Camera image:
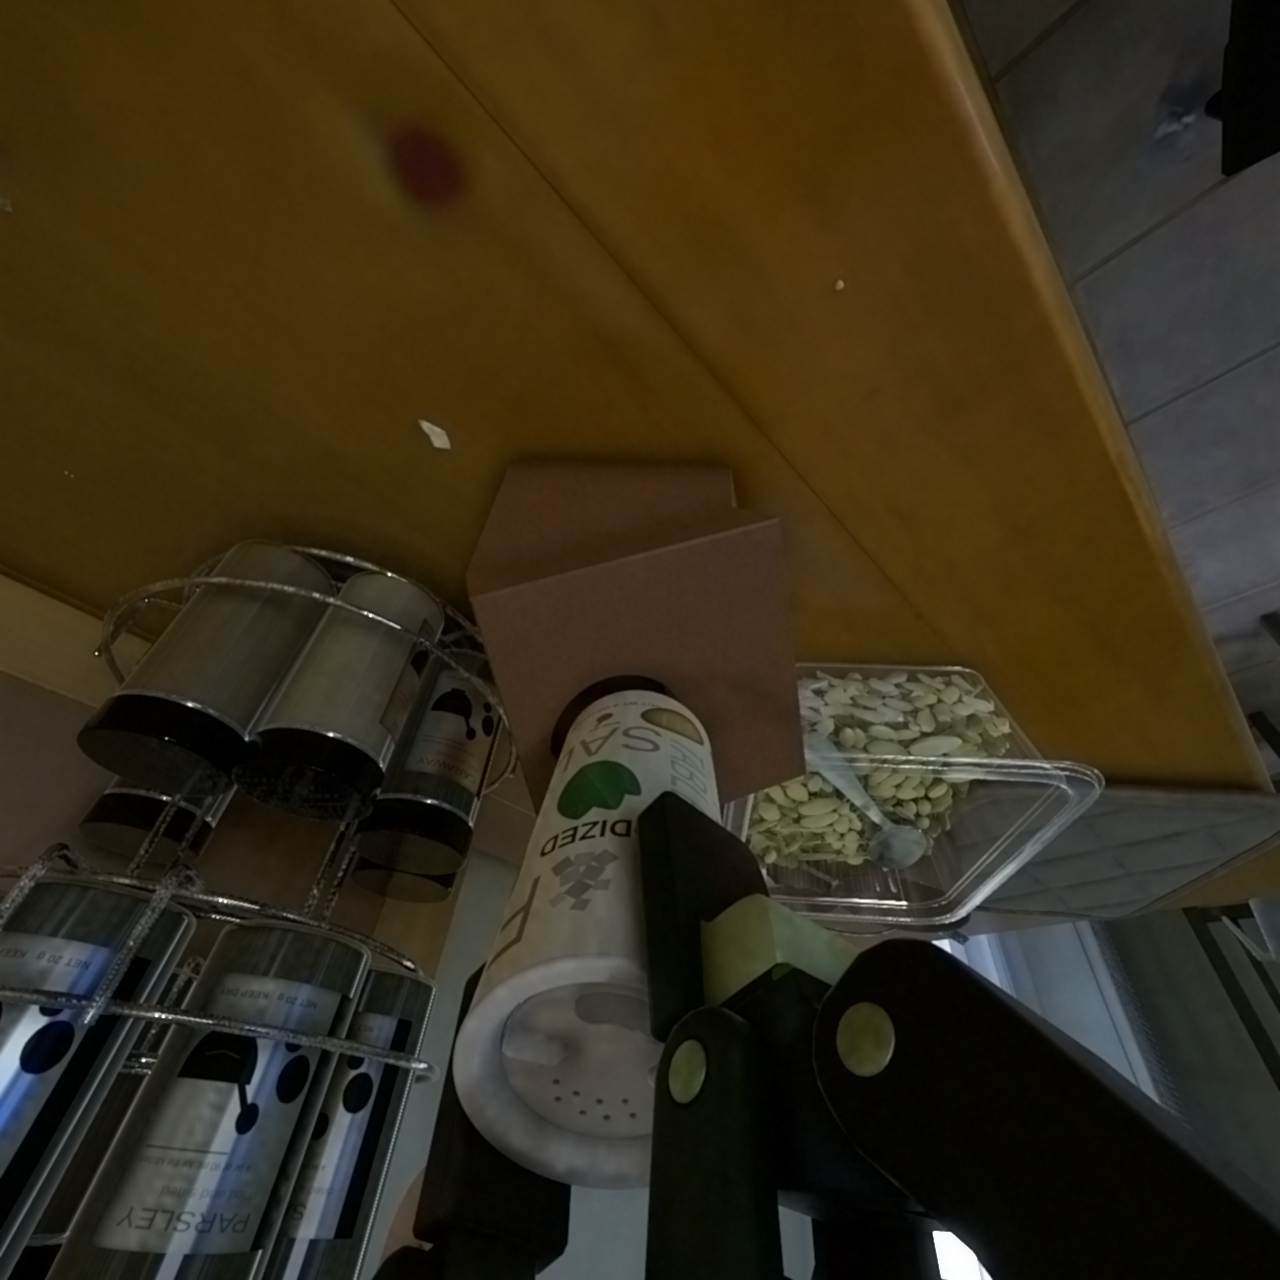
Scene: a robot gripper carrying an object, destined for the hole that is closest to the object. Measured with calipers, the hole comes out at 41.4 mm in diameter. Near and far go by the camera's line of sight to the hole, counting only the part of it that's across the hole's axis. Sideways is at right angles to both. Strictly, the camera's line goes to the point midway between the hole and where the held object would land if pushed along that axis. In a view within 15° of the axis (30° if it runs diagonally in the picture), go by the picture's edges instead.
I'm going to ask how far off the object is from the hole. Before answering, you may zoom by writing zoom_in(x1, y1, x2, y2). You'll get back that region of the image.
zoom_in(360, 490, 1080, 1210)
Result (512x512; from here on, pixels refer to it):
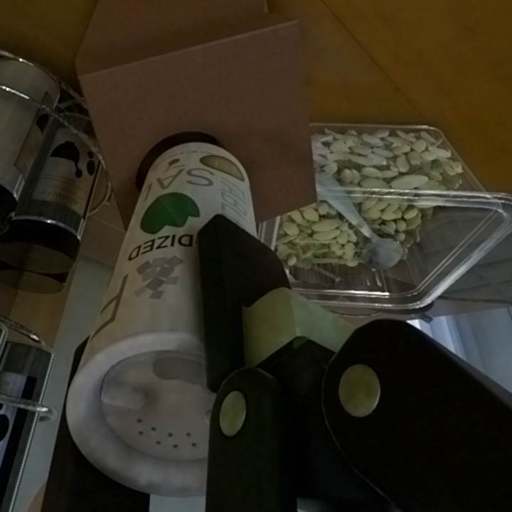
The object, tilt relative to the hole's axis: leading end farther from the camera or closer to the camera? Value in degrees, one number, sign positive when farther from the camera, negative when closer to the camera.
10
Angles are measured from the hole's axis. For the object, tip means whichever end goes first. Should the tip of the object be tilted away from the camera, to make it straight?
No
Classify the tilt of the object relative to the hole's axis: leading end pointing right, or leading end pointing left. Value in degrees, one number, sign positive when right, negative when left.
17
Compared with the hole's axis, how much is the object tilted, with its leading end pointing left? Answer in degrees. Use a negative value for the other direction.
-17
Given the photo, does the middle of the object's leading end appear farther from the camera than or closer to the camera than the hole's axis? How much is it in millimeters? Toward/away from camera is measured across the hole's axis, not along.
farther, 1.3 mm
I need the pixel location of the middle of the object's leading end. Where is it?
(197, 188)
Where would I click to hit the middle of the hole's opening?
(186, 179)
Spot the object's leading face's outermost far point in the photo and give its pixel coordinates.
(218, 229)
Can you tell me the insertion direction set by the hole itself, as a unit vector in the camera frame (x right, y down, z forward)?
[-0.29, -0.30, 0.91]
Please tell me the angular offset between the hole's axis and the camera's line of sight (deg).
31°
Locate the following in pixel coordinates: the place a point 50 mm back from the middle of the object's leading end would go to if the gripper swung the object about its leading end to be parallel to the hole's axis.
(248, 272)
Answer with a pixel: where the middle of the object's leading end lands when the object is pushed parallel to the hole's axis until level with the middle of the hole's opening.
(191, 178)
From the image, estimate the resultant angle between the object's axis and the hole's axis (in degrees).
19°
